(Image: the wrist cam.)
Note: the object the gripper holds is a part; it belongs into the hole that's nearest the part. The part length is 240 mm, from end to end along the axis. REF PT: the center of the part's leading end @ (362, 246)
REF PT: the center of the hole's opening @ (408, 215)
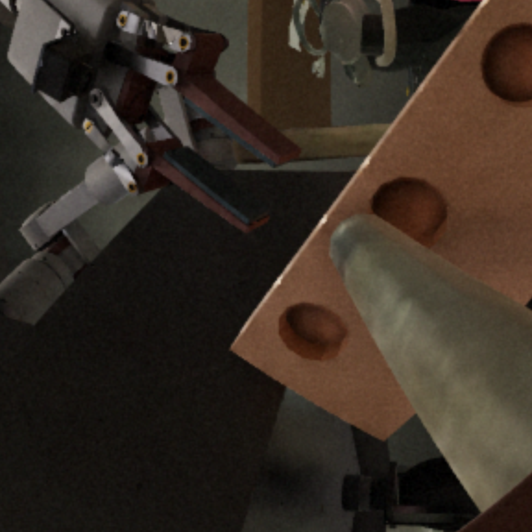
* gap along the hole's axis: 8.4 mm
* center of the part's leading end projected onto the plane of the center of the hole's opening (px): (365, 237)
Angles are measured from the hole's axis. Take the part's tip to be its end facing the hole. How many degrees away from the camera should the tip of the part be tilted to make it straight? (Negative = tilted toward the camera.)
-17°
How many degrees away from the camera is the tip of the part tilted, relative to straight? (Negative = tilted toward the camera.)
17°
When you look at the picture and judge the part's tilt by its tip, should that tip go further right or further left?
The tip should go further right.
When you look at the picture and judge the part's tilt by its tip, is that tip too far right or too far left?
The tip is too far left.
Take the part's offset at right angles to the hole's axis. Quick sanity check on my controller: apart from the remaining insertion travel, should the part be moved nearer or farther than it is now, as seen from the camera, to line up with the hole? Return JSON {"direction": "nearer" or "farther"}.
{"direction": "nearer"}
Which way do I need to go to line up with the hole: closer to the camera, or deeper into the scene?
Closer to the camera.
